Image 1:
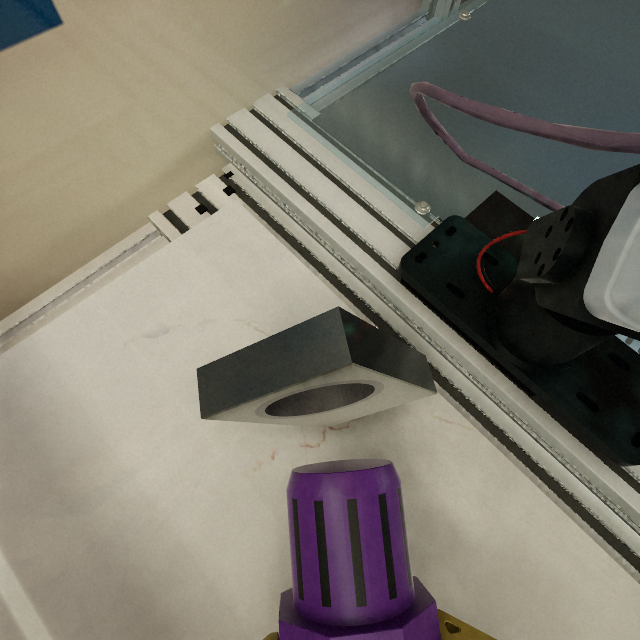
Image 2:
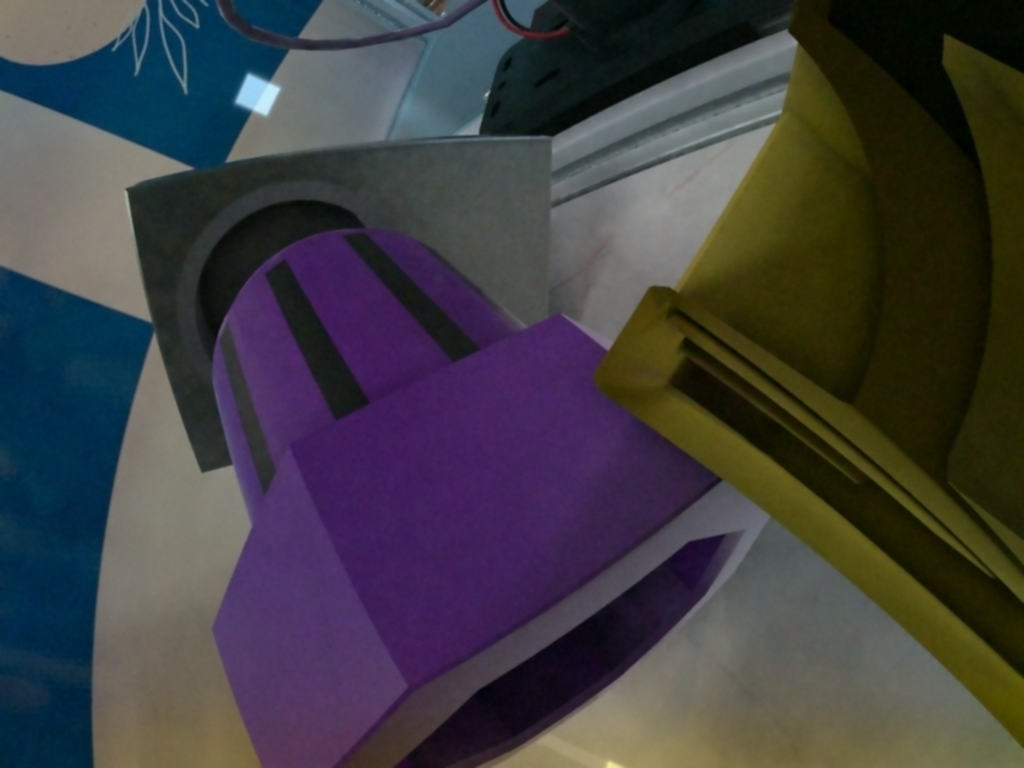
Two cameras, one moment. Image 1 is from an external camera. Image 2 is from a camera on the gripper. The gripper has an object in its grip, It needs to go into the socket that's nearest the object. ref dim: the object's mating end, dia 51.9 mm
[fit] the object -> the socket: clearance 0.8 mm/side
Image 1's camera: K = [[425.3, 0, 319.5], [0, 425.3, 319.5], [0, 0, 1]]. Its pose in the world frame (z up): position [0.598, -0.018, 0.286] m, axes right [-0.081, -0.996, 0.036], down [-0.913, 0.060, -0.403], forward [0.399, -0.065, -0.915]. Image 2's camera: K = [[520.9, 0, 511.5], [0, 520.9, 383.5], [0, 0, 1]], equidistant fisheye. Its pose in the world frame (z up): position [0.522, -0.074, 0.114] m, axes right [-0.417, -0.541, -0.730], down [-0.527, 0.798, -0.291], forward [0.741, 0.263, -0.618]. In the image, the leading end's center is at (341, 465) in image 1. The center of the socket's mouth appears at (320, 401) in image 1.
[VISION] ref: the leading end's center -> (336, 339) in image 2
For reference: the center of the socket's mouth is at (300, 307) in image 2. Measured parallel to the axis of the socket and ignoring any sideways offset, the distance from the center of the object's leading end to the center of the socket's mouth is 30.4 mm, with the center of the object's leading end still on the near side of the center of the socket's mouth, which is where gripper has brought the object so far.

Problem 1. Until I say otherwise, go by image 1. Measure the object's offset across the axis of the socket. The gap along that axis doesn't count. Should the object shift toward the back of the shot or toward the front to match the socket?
Toward the front
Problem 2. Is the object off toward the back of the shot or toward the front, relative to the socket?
Toward the back
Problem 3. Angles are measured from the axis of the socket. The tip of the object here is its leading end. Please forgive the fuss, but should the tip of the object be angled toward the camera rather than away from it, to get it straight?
No
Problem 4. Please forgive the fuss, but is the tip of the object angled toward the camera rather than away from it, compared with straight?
Yes
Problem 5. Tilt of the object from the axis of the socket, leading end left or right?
right
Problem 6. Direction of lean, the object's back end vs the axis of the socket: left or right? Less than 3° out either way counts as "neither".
left
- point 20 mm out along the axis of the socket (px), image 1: (328, 443)
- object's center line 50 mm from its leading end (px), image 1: (352, 586)
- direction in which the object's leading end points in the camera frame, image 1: [-0.09, -0.97, 0.22]
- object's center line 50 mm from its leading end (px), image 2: (460, 527)
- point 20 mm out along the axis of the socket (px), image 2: (311, 334)
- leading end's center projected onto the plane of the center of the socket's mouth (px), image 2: (314, 296)
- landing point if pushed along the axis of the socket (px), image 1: (328, 400)
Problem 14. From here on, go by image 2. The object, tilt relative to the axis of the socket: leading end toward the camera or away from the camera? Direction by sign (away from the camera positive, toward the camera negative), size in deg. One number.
-12
